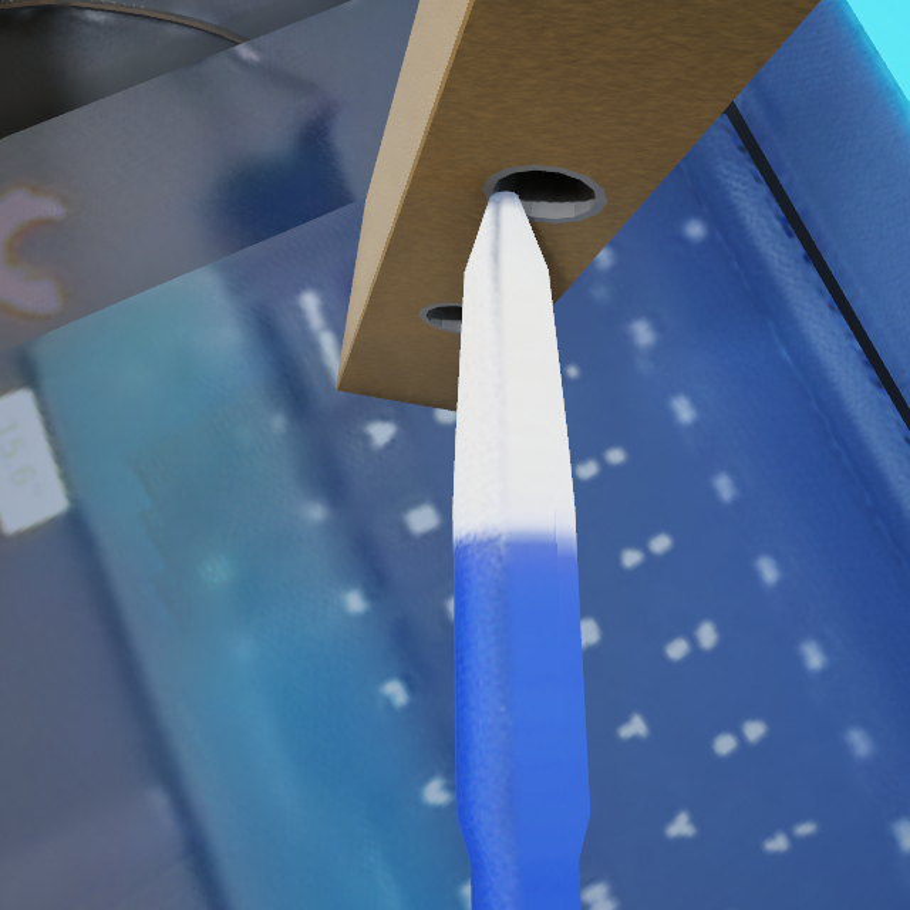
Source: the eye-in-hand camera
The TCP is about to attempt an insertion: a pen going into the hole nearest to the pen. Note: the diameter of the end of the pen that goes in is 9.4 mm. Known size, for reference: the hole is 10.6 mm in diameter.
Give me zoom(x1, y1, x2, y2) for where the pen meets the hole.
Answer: zoom(300, 40, 800, 540)
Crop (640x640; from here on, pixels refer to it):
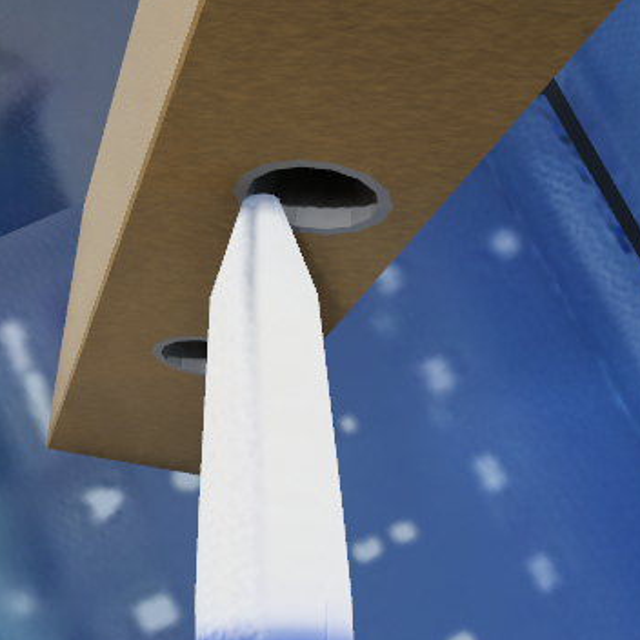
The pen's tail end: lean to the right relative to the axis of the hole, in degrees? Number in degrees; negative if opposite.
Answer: 8
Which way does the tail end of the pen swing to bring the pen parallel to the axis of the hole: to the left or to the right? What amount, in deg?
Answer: 8 deg left
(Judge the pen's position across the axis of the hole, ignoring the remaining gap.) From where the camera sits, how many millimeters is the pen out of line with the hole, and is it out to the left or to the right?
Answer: 4 mm, to the left
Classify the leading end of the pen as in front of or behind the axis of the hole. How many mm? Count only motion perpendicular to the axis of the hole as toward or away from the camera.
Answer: 0 mm
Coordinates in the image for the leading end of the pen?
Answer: (261,202)
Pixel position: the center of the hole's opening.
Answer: (312,199)
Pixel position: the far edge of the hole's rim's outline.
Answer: (308,228)
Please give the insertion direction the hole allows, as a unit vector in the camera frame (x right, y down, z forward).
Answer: [0.13, -0.97, 0.21]
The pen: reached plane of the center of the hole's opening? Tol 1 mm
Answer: Yes
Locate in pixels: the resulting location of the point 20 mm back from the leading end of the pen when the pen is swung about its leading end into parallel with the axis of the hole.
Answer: (230,441)
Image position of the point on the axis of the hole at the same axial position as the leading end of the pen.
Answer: (311,206)
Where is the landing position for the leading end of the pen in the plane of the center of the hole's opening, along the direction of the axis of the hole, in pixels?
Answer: (262,195)
